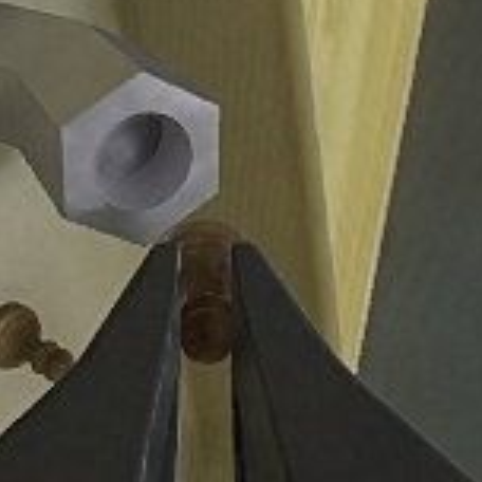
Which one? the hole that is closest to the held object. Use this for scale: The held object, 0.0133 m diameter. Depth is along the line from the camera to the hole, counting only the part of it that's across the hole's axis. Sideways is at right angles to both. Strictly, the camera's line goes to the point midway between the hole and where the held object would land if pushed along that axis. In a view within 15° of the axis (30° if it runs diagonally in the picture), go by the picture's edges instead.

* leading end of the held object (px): (204, 261)
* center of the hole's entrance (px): (143, 162)
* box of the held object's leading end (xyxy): [156, 218, 252, 303]
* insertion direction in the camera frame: [-0.39, -0.29, 0.87]
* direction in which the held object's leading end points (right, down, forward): [0.01, -0.33, 0.94]
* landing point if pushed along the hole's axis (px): (161, 211)

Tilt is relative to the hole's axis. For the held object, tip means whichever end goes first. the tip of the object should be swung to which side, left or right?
left

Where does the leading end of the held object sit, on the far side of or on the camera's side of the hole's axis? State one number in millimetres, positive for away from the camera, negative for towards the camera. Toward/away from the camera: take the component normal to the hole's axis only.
9

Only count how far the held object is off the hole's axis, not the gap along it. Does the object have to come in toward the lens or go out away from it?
in
